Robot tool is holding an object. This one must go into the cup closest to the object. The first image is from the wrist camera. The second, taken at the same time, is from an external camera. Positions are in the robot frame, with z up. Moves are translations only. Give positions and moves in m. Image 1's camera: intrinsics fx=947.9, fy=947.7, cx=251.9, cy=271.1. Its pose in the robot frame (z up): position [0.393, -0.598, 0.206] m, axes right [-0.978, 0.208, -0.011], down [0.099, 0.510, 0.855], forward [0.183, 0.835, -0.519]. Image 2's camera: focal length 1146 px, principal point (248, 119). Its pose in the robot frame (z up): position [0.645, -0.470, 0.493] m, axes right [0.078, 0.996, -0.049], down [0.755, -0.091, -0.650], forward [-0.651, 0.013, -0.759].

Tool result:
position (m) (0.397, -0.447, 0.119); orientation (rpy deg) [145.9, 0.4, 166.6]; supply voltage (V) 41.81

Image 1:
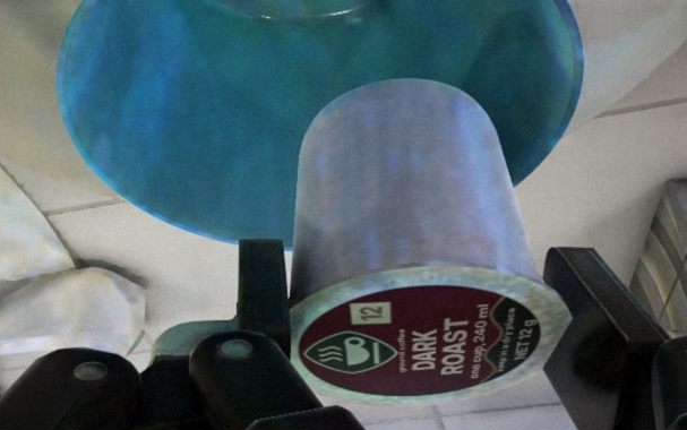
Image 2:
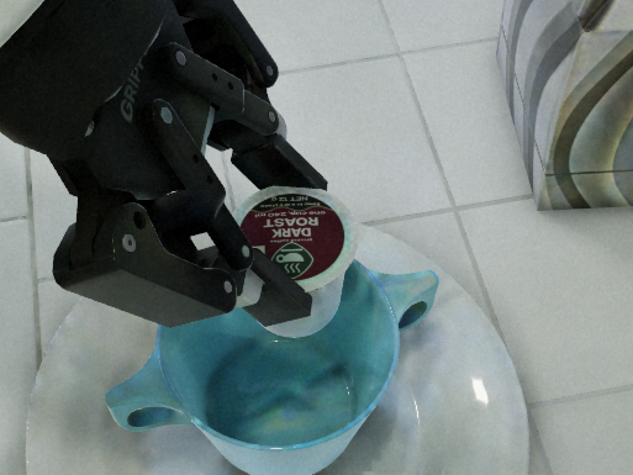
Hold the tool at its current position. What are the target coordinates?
(0.397, -0.447, 0.119)

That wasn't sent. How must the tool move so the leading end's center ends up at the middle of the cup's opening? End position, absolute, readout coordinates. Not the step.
(0.411, -0.455, 0.118)
